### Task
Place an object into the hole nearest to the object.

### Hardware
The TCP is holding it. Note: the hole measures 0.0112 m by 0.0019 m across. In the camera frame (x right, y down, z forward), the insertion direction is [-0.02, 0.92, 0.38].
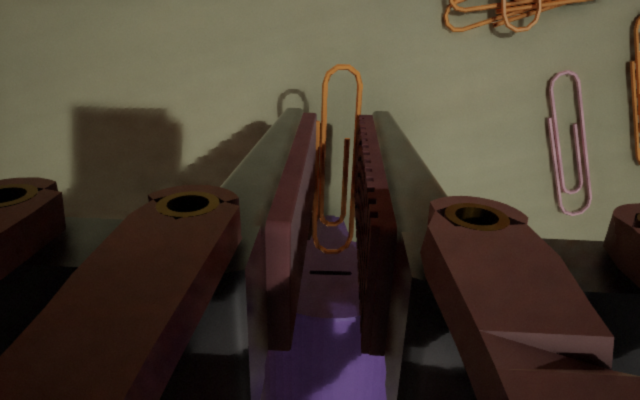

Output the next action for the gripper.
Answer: Roll the object 4 degrees clockwise, as seen from its tail end. Then push it straight in.
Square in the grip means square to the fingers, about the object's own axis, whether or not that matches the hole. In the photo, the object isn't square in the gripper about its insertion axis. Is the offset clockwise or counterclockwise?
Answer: Counterclockwise
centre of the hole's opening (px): (330, 272)
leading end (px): (331, 253)
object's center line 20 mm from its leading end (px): (335, 181)
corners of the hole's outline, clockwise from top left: (309, 270), (351, 271), (352, 275), (308, 274)
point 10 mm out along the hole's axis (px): (331, 238)
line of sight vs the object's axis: 59 degrees
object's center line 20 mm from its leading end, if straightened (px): (334, 180)
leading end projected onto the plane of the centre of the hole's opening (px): (331, 272)
